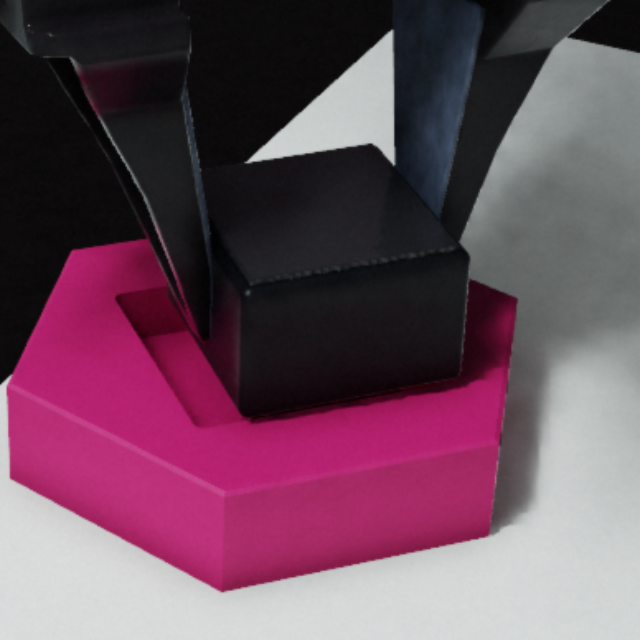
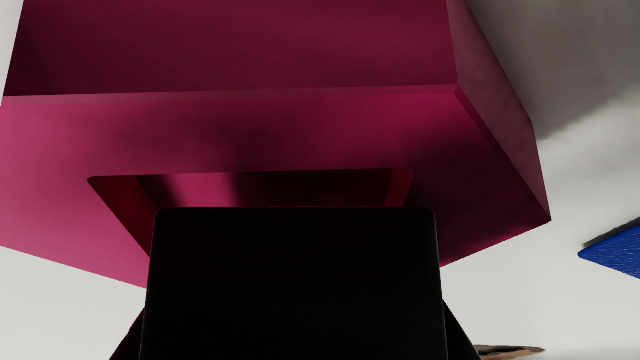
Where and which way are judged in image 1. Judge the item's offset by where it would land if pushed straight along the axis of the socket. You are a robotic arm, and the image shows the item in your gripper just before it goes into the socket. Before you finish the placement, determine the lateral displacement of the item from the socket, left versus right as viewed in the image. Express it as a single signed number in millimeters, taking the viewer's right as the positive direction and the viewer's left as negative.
+8.0 mm
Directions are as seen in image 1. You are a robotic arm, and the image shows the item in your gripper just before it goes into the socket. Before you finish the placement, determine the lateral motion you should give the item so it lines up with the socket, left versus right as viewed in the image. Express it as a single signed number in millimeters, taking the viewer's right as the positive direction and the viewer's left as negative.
-8.0 mm
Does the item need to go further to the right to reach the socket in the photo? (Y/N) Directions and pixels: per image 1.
N
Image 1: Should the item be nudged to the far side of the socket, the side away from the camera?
Yes
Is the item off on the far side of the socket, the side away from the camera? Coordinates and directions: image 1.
No
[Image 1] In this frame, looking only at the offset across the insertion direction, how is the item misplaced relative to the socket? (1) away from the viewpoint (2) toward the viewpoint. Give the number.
2
